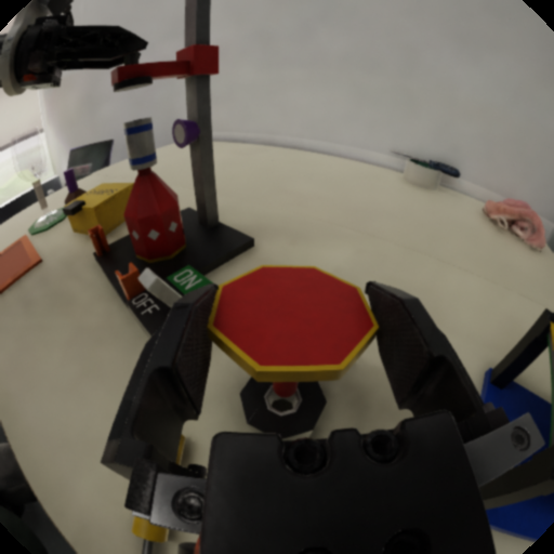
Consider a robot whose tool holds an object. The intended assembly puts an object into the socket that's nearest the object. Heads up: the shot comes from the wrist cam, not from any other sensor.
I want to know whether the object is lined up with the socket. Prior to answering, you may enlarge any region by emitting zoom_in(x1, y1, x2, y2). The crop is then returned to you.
zoom_in(210, 330, 320, 440)
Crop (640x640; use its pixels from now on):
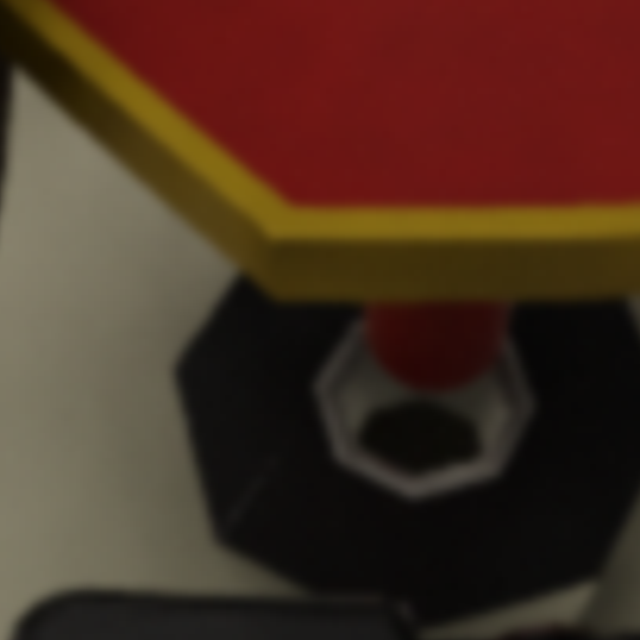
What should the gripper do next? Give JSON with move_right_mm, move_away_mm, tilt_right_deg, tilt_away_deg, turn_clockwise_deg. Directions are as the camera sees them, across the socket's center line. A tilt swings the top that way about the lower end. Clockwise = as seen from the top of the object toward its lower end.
{"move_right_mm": -0.2, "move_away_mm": -4.6, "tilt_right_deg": 0, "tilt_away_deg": -8, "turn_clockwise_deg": 0}
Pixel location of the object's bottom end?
(433, 345)
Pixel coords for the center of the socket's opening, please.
(424, 396)
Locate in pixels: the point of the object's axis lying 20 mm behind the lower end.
(447, 219)
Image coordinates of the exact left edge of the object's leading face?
(370, 338)
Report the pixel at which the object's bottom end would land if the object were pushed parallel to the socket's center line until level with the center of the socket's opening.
(432, 352)
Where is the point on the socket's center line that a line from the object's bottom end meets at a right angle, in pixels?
(425, 389)
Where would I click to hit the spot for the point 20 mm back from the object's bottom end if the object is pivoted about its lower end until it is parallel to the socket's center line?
(445, 246)
